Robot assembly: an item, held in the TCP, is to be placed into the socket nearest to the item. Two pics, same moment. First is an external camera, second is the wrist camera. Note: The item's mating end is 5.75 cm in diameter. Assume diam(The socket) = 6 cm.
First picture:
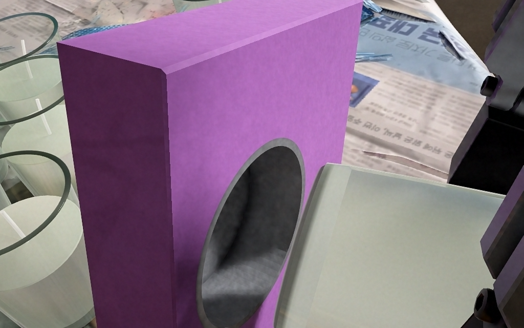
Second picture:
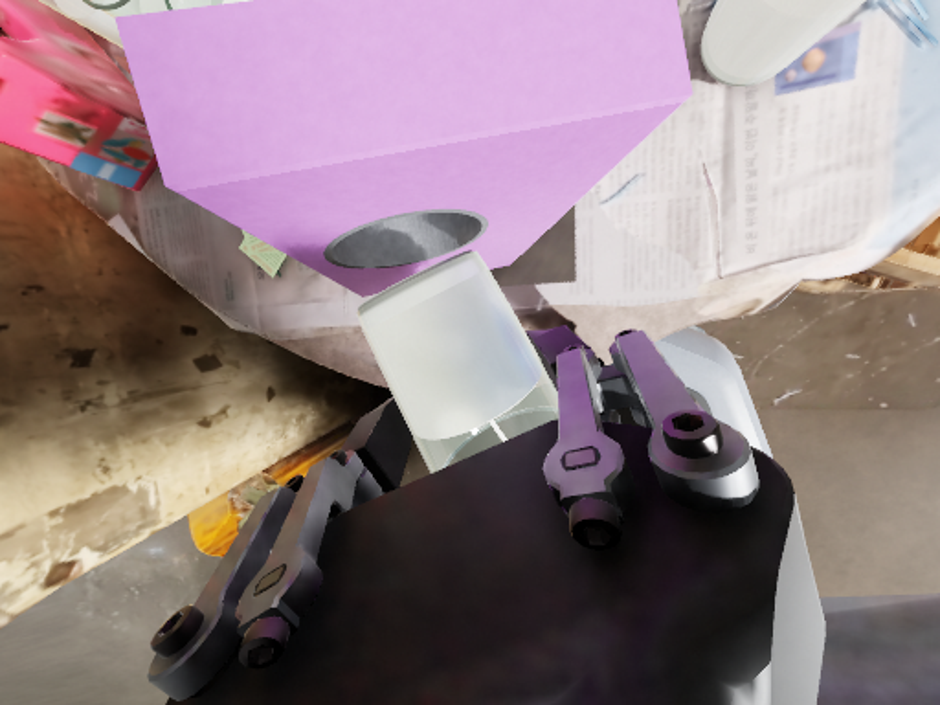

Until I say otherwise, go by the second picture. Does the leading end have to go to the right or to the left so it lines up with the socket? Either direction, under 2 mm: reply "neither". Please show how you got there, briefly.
Leading end at (415, 279), socket at (409, 244)
Gap along the axis ≈ 14.6 mm
Pushed straight in, it lands at (406, 242)
Its miss has a component of 2.6 px to the left
Scale that way ≈ 2.52 px/mm
Offset = 2.6 / 2.52 = 1.0 mm
Answer: neither
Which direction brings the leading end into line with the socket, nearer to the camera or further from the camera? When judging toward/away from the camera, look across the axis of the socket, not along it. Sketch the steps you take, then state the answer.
The second picture: leading end at (415, 279), socket at (409, 244)
The first picture: leading end at (298, 245), socket at (258, 236)
Let g be the gap along the axis, d the offset away from the second picture's camera, and s the offset to the right in the second picture
s ≈ -1.1 mm
In the second picture it looks 13.1 mm out along the axis: 0.96 g + 0.28 d = 13.1
In the first picture it looks -2.0 mm across the axis (down is positive): 0.77 d - 0.64 s = -2.0
Solving: g = 14.7 mm, d = -3.5 mm
Answer: further
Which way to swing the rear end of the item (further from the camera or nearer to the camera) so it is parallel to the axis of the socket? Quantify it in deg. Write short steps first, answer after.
If it were straight, the item would be seen about 80° from end-on
It's seen about 86° from end-on
Its rear end leans 86 - 80 = 6° further from the camera, so its leading end points nearer to the camera
Answer: 6 deg nearer
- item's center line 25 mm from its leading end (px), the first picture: (380, 271)
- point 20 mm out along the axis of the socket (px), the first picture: (315, 259)
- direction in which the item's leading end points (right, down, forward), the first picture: [-0.94, -0.27, 0.18]
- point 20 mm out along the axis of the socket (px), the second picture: (421, 293)
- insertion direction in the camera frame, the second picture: [-0.23, -0.97, -0.07]
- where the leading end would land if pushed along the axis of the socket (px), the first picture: (257, 229)
